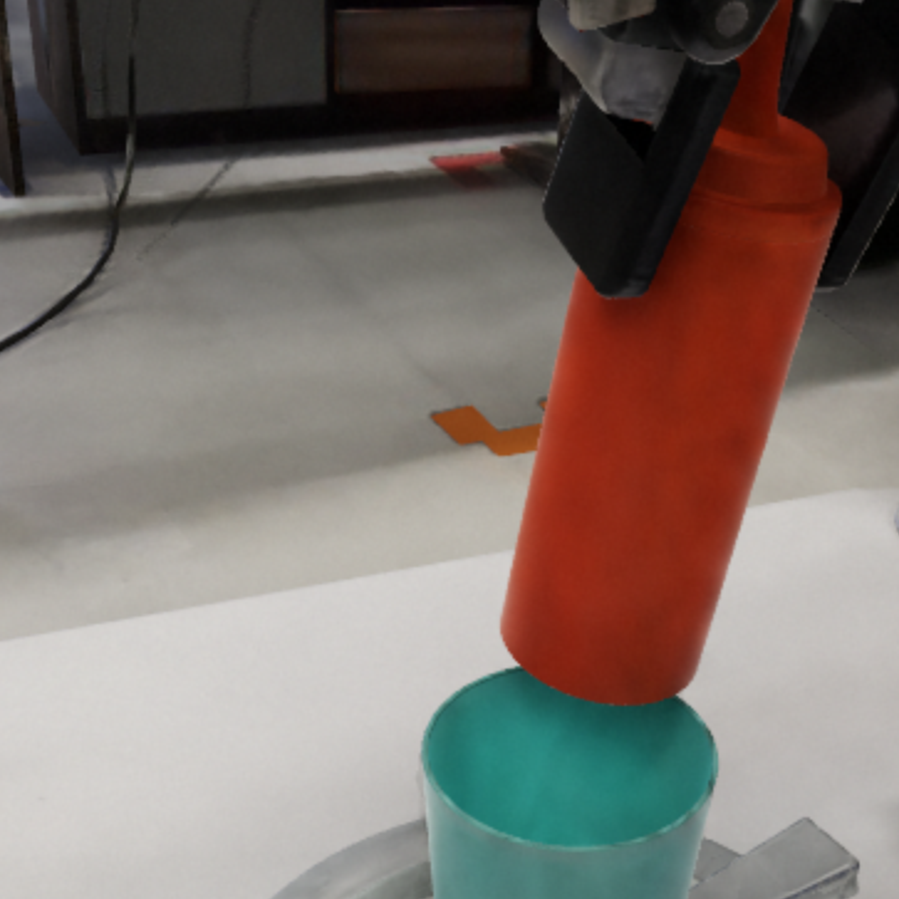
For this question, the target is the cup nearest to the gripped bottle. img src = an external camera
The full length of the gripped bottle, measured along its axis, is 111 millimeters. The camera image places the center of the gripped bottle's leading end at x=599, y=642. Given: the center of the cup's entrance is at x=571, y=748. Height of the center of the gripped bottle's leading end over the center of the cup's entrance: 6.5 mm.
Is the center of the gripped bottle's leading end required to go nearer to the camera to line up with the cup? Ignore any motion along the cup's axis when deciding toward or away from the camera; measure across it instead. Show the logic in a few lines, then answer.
Lower end at x=599, y=642, cup at x=571, y=748
Gap along the axis ≈ 6.5 mm
Pushed straight in, it lands at x=596, y=672
Its miss has a component of 77.4 px further from the camera
Scale that way ≈ 3.69 px/mm
Offset = 77.4 / 3.69 = 21.0 mm
So: yes
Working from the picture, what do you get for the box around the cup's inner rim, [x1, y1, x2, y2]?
[429, 665, 712, 846]
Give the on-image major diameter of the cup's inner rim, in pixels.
284 px
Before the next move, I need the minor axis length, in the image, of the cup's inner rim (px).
180 px
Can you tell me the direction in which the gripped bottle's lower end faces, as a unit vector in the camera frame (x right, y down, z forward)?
[-0.23, 0.83, 0.50]
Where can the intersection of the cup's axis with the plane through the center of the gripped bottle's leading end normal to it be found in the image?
x=573, y=716
